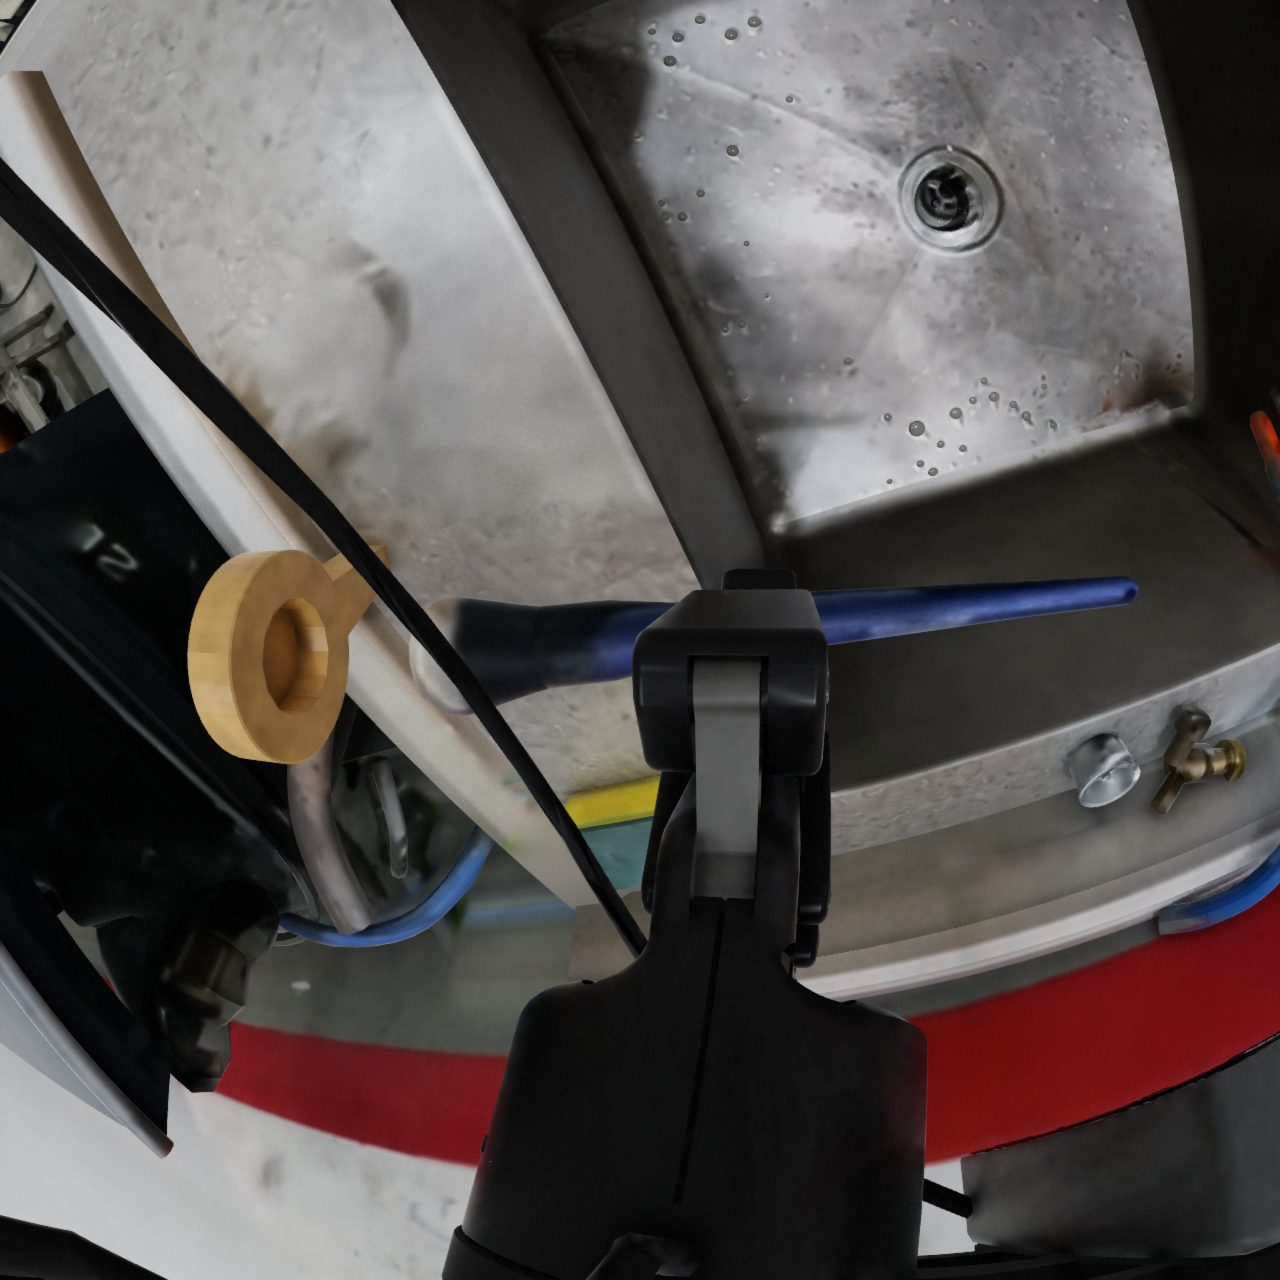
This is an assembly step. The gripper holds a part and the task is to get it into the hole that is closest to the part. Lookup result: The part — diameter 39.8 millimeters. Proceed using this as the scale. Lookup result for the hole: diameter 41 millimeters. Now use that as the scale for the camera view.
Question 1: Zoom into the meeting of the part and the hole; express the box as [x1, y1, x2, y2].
[200, 380, 780, 960]
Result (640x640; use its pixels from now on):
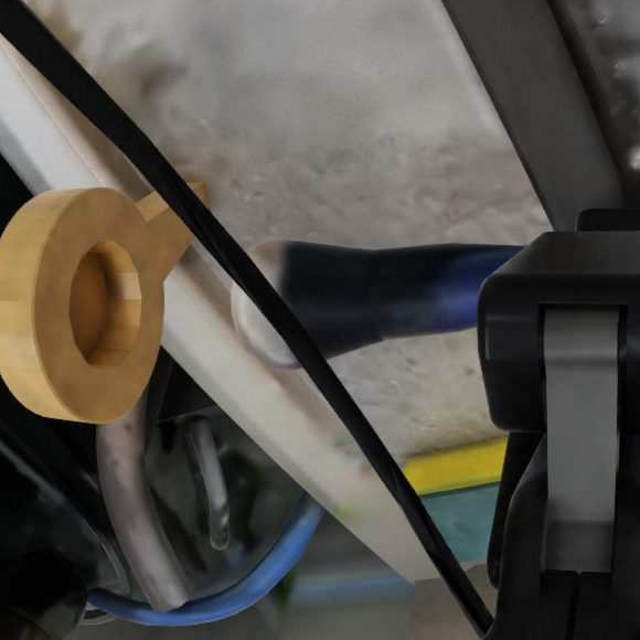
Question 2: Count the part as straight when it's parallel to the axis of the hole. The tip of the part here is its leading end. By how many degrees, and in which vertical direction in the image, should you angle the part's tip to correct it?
6° up
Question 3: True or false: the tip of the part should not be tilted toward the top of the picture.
False
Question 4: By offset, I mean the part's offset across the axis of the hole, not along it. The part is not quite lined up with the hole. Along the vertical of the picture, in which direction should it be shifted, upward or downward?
Downward
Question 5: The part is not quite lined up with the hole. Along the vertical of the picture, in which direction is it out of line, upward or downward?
Upward
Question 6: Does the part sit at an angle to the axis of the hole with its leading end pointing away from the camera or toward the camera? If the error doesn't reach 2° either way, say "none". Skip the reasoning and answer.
Away
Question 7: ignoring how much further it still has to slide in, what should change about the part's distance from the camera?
make it closer
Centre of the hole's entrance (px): (107, 305)
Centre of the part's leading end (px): (253, 307)
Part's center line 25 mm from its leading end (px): (329, 300)
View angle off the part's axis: 63°
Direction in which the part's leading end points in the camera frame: [-0.99, 0.10, 0.14]
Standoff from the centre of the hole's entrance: 46 mm
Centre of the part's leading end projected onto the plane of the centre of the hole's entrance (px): (127, 304)
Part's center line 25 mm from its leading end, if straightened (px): (331, 309)
